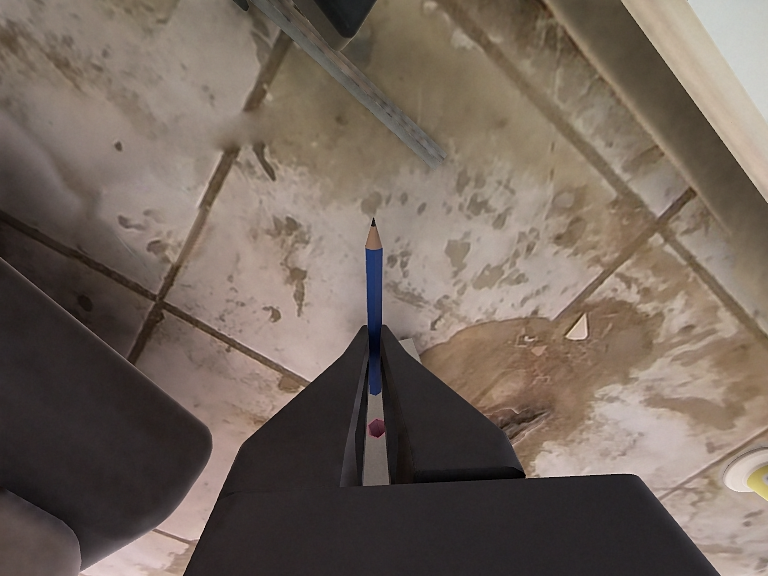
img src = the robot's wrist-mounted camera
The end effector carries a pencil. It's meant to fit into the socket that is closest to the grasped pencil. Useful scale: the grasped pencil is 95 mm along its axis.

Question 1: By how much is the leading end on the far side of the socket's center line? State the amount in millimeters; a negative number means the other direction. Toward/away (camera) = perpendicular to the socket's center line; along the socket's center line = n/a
1.2
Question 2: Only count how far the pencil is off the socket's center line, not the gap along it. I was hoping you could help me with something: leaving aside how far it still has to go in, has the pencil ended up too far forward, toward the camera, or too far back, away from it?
back
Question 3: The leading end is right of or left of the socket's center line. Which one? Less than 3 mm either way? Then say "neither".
Right
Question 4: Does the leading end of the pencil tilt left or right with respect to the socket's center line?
Left
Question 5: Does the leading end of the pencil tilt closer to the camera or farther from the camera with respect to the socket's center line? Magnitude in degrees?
0 degrees
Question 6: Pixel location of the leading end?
(375, 390)
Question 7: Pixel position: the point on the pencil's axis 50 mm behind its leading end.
(374, 317)
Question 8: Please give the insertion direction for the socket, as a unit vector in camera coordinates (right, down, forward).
[0.15, 0.83, 0.54]
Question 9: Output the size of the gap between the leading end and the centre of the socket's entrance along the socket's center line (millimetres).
35.2 mm
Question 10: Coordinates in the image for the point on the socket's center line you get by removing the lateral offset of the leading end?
(366, 395)
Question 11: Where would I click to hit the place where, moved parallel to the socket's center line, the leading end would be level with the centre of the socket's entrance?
(384, 422)
